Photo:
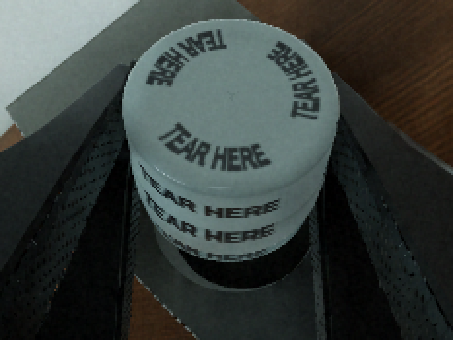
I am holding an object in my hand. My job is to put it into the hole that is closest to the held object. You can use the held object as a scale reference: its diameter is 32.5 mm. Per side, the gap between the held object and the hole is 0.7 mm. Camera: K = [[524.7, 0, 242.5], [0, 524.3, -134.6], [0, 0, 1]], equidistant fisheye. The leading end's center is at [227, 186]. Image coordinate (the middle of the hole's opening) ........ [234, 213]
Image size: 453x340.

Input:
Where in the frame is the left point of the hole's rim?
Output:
[152, 211]

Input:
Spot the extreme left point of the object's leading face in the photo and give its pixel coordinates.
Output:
[143, 179]

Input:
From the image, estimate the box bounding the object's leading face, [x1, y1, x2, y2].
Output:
[143, 118, 312, 262]

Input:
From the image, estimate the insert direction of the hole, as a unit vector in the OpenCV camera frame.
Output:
[0.08, 0.69, 0.72]

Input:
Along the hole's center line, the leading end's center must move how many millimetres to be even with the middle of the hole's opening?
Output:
Can't tell exactly from nearly end-on: probably 9 to 21 mm. A side view would settle it.

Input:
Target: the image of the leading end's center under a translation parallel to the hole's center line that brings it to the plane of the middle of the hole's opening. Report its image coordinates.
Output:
[233, 193]

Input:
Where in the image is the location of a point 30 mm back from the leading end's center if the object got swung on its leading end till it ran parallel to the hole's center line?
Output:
[204, 152]

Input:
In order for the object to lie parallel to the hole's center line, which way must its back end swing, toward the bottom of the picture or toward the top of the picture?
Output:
Down

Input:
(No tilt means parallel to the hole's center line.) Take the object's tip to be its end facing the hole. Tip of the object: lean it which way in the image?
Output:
Right

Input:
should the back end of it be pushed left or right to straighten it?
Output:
left

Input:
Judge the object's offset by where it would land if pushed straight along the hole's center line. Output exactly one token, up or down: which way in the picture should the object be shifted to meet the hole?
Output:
down

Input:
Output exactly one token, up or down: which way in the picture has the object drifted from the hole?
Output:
up
